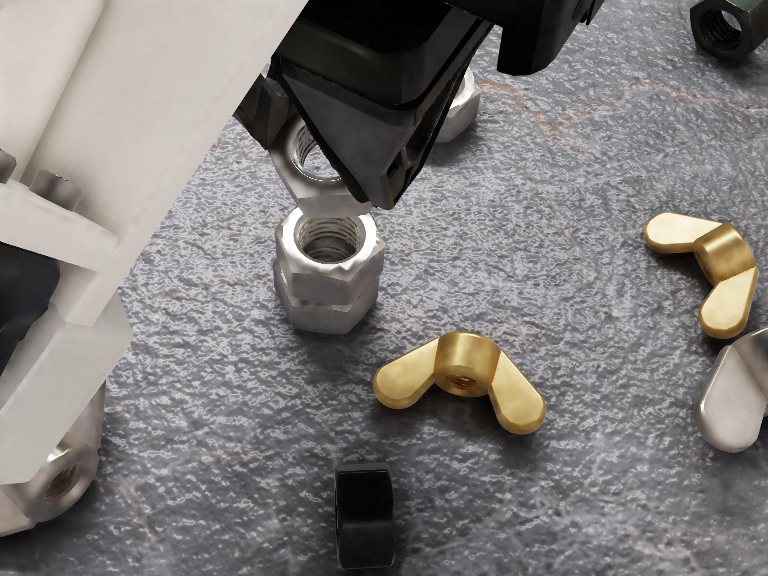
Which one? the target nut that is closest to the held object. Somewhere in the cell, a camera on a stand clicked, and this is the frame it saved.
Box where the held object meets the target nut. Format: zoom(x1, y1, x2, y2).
zoom(210, 50, 490, 330)
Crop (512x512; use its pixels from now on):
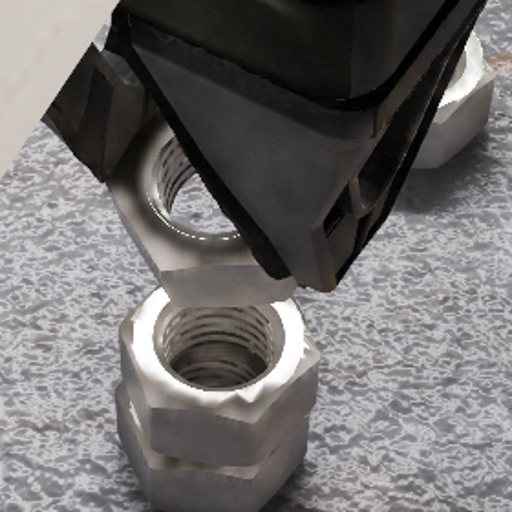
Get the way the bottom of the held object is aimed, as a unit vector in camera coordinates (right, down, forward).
[0.09, 0.33, 0.94]
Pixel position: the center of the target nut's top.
(219, 337)
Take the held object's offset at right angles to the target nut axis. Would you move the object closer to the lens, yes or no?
Yes
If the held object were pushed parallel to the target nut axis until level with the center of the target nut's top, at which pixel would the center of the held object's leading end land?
(230, 319)
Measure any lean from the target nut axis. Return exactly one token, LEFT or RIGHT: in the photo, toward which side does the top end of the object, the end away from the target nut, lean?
LEFT
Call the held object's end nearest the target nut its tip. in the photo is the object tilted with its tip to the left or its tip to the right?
right
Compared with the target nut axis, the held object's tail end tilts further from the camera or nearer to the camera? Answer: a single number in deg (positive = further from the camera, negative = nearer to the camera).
-13
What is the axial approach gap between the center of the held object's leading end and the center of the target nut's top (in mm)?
21 mm
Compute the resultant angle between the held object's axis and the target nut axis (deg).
15 degrees
